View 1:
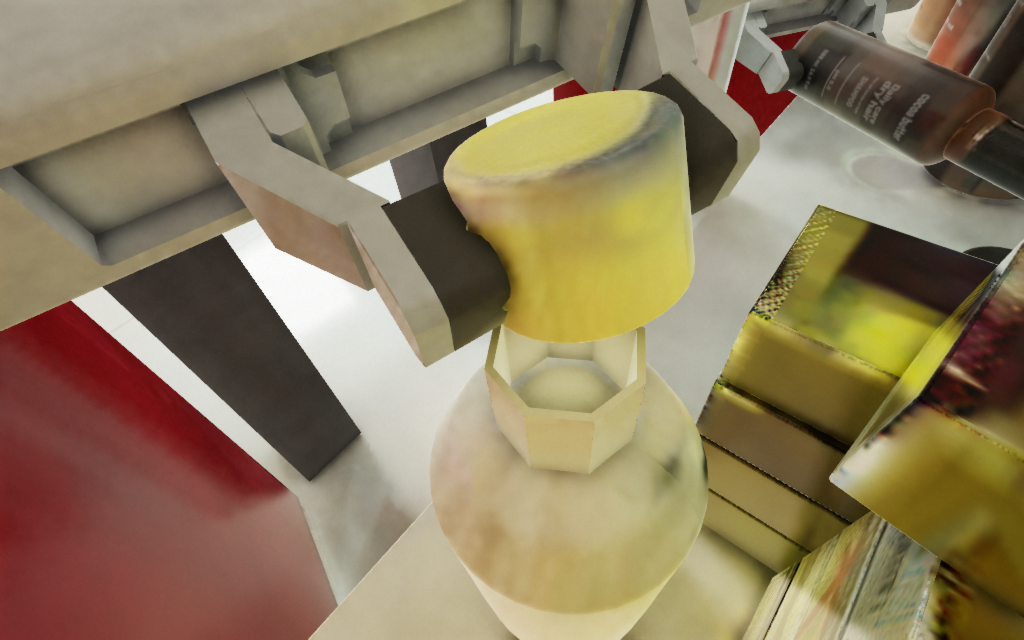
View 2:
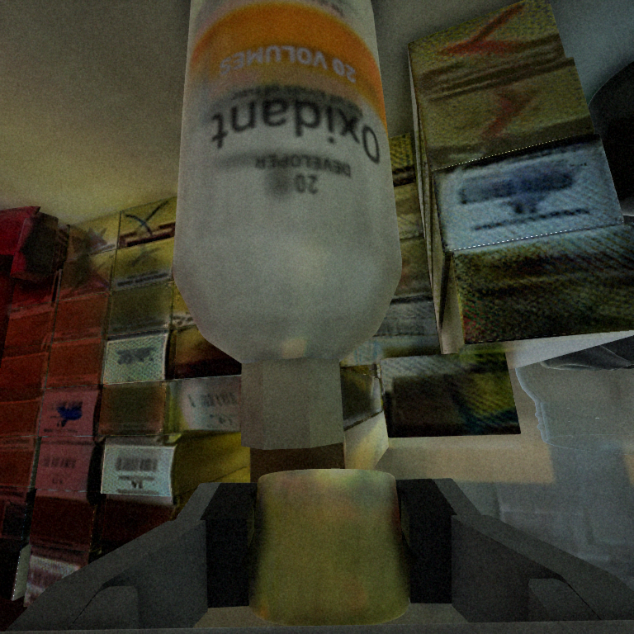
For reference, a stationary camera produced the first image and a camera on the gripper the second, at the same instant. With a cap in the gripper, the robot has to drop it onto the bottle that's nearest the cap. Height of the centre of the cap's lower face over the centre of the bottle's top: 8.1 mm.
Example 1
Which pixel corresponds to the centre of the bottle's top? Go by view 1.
[565, 348]

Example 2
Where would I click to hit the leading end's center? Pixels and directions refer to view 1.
[587, 279]

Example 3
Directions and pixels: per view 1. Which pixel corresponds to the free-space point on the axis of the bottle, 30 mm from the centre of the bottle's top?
[567, 208]

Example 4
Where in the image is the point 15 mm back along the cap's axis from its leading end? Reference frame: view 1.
[569, 197]

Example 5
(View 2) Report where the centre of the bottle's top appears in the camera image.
[295, 441]

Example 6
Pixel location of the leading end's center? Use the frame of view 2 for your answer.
[326, 476]

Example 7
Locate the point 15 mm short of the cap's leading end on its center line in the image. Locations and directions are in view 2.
[327, 549]

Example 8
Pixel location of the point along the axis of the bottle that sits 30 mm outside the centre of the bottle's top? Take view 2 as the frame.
[298, 569]

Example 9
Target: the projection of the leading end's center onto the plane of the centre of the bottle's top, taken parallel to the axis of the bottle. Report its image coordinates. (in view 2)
[324, 442]

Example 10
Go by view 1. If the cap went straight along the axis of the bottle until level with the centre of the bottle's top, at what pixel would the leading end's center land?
[585, 309]

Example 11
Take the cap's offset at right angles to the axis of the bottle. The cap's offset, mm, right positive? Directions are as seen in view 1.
3.2 mm

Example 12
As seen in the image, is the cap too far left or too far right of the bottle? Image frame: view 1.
Too far right

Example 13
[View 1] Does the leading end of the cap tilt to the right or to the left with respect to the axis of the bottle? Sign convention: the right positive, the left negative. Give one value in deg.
12

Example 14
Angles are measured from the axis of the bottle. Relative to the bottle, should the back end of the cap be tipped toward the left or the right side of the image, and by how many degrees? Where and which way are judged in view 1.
Toward the right side, 12 degrees

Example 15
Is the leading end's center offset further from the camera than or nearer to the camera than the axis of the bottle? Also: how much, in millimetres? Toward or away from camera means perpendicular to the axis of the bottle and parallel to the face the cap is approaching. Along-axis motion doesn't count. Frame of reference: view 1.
8.5 mm further

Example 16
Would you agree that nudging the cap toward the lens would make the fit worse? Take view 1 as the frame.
No

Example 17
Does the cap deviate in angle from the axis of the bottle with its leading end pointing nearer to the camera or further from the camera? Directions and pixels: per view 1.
nearer

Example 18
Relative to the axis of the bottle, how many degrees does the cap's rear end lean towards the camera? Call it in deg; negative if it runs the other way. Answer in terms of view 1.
-13
